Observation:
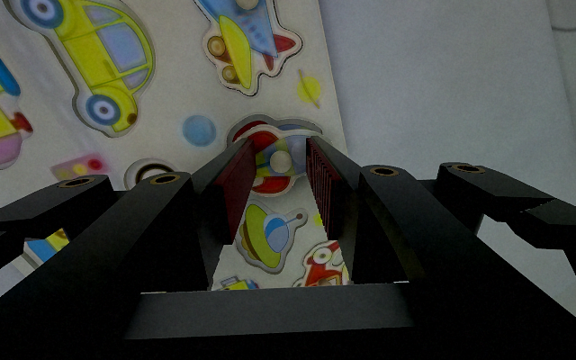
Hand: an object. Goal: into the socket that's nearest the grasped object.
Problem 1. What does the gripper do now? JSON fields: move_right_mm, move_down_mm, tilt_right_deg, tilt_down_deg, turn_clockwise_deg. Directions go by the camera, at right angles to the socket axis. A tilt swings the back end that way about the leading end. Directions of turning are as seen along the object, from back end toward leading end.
{"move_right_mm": -2.9, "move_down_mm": -5.2, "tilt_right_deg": 9, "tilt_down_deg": -1, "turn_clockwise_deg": 0}
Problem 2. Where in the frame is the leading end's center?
(276, 159)
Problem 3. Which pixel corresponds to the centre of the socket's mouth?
(270, 149)
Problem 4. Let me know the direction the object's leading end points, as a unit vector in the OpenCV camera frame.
[-0.03, -0.34, 0.94]
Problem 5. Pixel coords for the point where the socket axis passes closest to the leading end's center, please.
(271, 151)
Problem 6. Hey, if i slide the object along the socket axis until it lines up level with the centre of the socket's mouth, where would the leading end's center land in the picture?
(275, 157)
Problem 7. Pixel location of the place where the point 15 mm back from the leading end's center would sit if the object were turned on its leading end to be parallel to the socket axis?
(279, 165)
